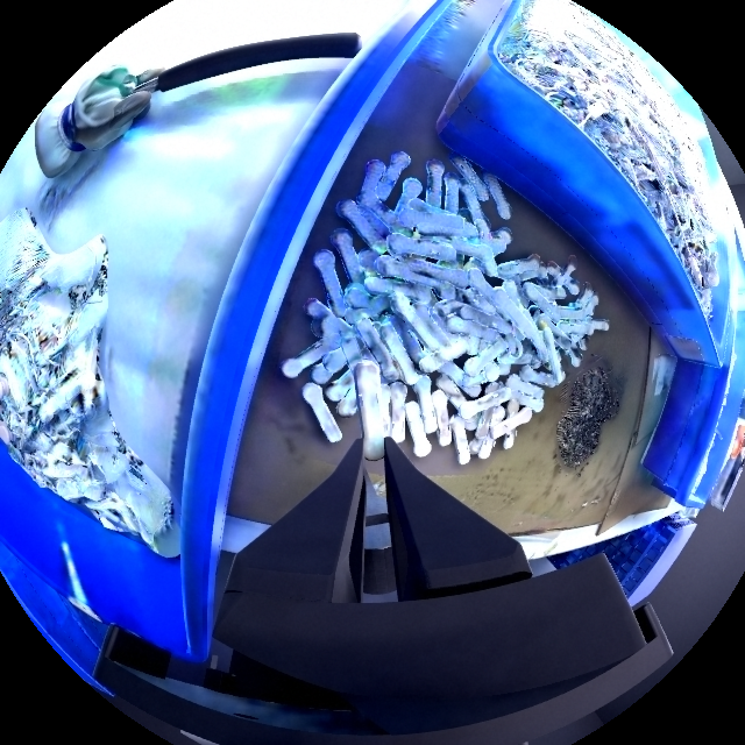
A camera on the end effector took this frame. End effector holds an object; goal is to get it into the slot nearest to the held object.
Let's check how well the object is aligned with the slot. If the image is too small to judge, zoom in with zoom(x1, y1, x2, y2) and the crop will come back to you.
zoom(270, 320, 520, 570)
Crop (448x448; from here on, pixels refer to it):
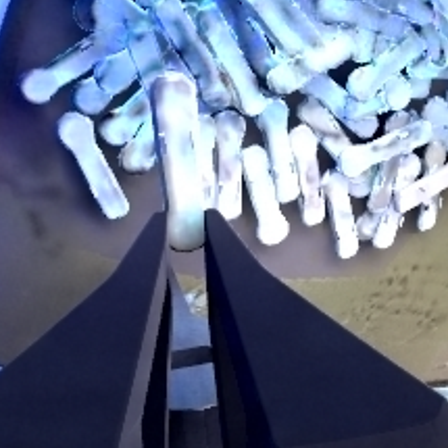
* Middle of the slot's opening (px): (183, 358)
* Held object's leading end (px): (188, 251)
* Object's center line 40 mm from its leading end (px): (170, 79)
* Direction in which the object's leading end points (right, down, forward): [0.10, 0.98, 0.20]
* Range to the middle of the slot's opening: 13.9 cm
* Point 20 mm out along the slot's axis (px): (175, 296)
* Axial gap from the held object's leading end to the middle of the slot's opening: 3.2 cm
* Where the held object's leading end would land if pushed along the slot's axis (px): (199, 355)
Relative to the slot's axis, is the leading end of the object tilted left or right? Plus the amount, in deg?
0°
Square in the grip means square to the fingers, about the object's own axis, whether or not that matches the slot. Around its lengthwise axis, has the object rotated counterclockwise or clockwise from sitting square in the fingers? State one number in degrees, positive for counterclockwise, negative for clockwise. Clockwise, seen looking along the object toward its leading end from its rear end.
8
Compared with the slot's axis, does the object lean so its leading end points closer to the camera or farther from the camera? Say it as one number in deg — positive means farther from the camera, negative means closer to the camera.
-1
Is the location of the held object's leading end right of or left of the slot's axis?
Right
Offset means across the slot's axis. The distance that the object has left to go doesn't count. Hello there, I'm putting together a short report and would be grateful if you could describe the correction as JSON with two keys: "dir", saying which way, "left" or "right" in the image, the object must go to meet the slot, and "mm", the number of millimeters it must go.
{"dir": "left", "mm": 4}
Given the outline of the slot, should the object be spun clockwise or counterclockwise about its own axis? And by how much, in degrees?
Counterclockwise, 2°
